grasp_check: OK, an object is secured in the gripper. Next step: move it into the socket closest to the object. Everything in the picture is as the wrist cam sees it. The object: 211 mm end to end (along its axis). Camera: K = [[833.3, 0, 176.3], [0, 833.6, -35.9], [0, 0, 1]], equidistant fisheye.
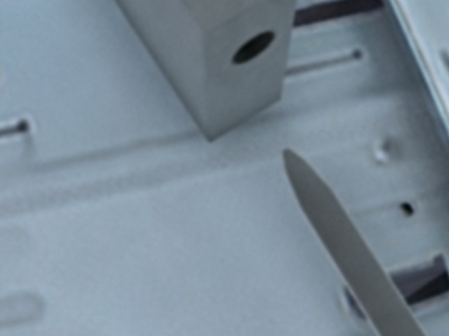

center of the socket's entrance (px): (253, 48)
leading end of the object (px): (285, 150)
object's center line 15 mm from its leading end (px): (338, 234)
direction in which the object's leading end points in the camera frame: [-0.43, -0.67, 0.61]
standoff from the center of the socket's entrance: 14 mm
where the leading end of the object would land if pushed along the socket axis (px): (231, 74)

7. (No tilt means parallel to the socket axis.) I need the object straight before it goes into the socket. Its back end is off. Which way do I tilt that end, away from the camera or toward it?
Away from the camera.

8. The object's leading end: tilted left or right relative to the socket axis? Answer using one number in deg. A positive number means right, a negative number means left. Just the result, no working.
3

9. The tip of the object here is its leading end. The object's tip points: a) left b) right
b

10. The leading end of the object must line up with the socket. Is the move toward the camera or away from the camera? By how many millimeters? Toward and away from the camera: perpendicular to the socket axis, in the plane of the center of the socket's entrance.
4 mm toward

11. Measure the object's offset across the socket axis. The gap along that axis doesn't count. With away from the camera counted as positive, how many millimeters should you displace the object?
-4 mm
